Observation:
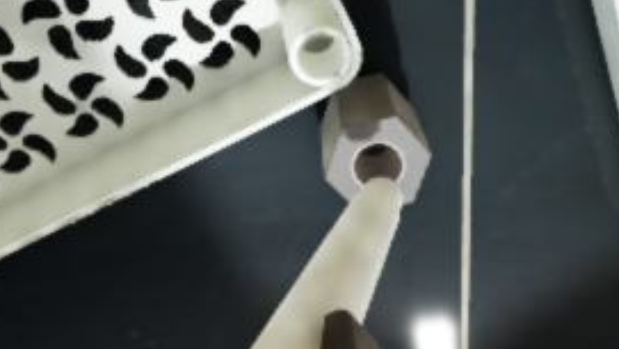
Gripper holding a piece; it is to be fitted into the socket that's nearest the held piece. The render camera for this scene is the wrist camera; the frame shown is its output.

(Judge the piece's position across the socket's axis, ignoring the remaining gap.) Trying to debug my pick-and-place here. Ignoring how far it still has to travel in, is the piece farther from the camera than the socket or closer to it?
Farther
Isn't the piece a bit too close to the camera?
No
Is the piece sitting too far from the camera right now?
Yes
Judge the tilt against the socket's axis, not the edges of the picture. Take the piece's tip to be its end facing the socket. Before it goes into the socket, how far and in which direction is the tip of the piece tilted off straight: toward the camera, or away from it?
14° away from the camera
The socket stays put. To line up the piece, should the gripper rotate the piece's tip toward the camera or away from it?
Rotate the tip 14° toward the camera.
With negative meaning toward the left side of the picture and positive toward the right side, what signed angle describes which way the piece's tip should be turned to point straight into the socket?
-10°
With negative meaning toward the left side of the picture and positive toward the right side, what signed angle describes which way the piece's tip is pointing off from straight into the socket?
+10°
